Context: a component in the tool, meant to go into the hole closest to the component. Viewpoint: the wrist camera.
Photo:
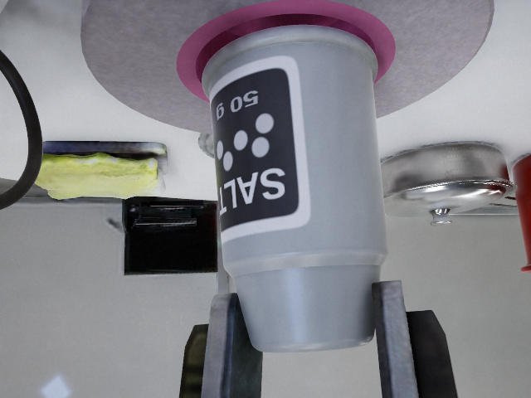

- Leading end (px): (288, 72)
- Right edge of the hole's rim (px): (375, 60)
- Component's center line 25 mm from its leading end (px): (296, 161)
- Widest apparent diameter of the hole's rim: 181 px
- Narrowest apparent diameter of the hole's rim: 92 px
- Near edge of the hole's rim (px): (280, 14)
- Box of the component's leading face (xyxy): [202, 20, 375, 109]
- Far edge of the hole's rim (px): (288, 106)
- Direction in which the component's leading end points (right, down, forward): [-0.07, -0.97, 0.24]
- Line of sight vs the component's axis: 61 deg
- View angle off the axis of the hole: 61 deg
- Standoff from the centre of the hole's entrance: 3.0 mm
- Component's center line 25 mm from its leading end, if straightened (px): (295, 161)

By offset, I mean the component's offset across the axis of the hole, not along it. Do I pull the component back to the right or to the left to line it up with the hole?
left

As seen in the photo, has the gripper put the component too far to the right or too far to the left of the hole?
It has put it too far to the right.

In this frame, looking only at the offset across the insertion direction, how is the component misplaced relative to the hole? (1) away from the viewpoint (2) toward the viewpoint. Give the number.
2

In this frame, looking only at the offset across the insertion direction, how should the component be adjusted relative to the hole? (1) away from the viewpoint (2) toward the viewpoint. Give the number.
1
